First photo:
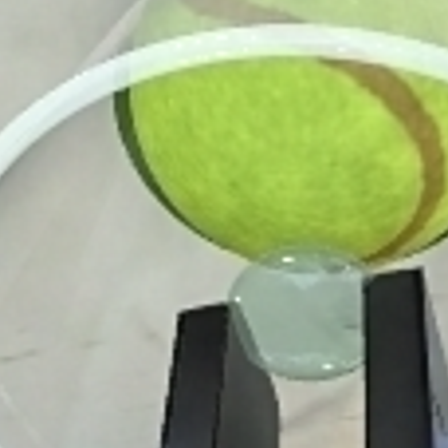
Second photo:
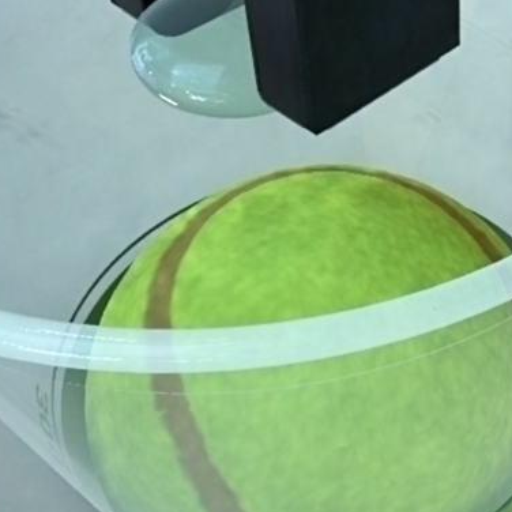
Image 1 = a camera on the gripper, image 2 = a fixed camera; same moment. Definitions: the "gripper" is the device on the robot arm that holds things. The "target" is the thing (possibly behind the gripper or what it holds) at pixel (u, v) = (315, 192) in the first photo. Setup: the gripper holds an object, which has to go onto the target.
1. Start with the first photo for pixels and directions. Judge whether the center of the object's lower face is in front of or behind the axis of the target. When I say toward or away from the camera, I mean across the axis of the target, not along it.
in front

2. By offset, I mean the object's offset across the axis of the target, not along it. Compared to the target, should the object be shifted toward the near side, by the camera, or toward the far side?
Toward the far side, 4 mm.

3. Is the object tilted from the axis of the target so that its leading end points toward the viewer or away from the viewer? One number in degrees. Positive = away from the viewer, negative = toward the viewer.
-1

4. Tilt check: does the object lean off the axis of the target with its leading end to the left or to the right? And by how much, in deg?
left, 1 degree
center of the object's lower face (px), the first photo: x=308, y=299
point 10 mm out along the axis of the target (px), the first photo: x=313, y=233
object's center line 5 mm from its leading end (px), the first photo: x=307, y=326
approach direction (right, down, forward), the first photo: [0.03, -0.63, 0.78]
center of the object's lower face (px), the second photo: x=242, y=66
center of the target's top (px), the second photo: x=307, y=237
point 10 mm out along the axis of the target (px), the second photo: x=298, y=180
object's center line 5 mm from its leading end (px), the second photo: x=235, y=27
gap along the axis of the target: 29 mm
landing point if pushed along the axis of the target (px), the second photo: x=278, y=250
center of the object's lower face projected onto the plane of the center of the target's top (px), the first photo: x=316, y=170

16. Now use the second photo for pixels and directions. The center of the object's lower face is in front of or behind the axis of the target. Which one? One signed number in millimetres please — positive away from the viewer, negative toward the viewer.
-1

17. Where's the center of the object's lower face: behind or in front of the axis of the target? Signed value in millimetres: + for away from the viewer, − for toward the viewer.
-1
